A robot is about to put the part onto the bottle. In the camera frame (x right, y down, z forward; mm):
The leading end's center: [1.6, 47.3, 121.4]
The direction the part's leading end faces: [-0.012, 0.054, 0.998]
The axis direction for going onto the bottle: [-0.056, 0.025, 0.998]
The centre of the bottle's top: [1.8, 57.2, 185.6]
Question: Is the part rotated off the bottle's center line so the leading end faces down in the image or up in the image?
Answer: Down
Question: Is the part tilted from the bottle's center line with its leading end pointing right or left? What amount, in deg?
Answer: Right, 2.5°
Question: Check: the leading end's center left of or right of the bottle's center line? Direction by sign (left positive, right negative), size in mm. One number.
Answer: 4
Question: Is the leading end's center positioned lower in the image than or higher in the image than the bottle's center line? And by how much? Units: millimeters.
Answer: Higher, 8 mm
